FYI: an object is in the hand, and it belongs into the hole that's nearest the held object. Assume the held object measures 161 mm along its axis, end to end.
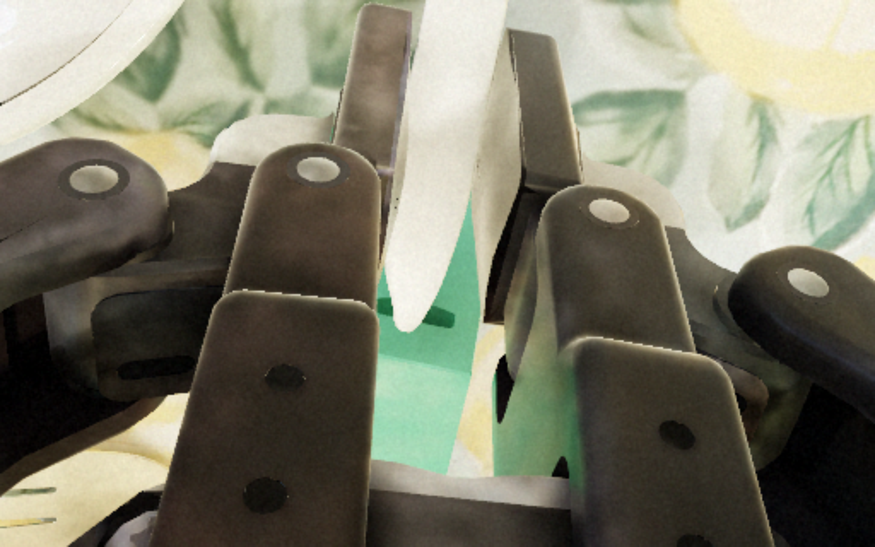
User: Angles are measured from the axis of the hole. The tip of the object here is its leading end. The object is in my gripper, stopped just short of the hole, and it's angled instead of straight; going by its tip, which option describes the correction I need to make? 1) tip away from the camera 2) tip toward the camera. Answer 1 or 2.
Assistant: 1

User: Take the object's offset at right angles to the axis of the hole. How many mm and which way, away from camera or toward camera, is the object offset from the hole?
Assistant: 12.7 mm toward the camera.

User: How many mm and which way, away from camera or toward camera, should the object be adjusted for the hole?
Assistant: 12.7 mm away from the camera.

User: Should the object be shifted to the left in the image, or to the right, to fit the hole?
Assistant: It should be shifted to the right.

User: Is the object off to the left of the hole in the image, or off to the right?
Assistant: It's off to the left.
